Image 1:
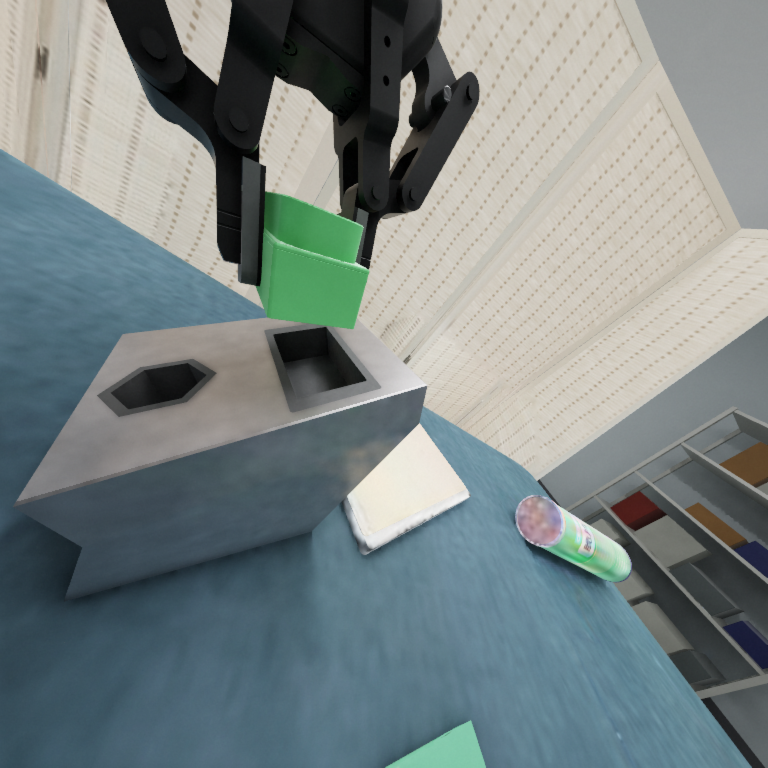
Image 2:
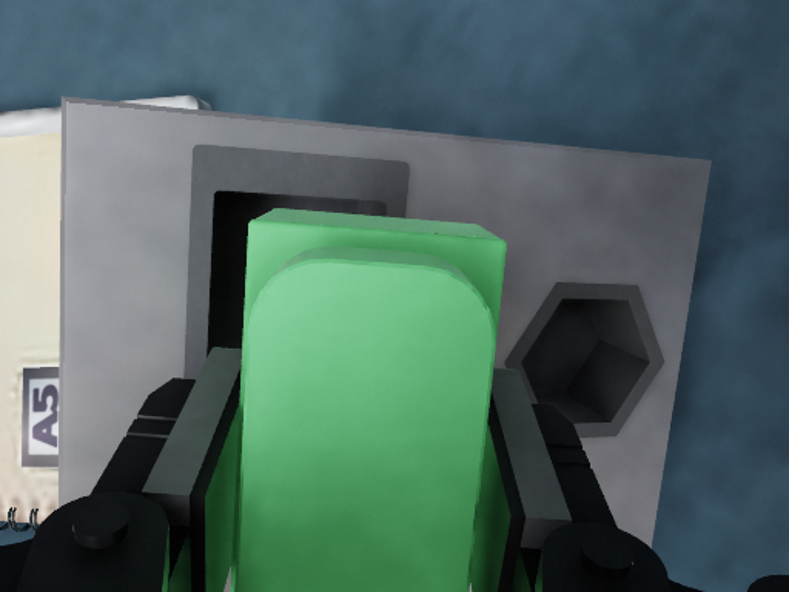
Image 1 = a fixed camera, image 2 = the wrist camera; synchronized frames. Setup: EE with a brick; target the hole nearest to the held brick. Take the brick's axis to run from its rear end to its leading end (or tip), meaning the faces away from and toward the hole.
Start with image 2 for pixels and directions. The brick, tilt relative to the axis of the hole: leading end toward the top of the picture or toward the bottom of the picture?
Down
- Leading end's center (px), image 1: (295, 296)
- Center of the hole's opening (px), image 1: (314, 354)
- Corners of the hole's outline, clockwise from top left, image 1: (272, 334), (326, 326), (367, 380), (296, 398)
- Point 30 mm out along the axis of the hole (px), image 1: (307, 299)
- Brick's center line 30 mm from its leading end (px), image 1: (306, 221)
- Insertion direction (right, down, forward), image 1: [-0.07, 0.80, 0.60]
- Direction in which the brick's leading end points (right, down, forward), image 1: [-0.31, 0.83, 0.47]
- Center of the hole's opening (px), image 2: (293, 362)
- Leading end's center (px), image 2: (361, 417)
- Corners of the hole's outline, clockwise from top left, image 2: (214, 189), (387, 201), (361, 512), (199, 522)
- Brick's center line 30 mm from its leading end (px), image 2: (358, 499)
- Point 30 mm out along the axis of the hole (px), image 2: (327, 415)
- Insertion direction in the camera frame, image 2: [-0.30, -0.19, 0.93]
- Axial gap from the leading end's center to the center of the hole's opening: 31.5 mm
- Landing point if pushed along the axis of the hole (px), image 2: (319, 362)
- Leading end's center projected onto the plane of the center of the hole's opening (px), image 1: (304, 356)
